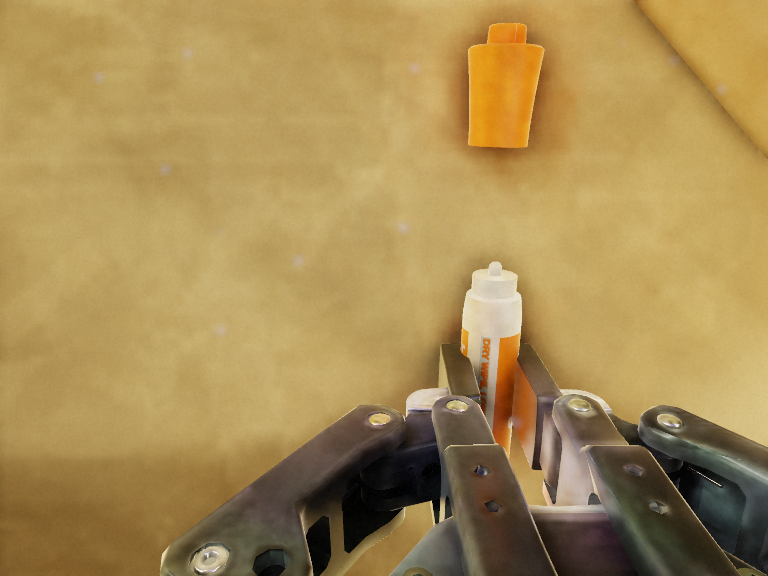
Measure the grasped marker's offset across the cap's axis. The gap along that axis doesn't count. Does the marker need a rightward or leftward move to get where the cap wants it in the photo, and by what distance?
Leftward, 2.4 mm
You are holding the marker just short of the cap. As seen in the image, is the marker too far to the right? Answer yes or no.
Yes
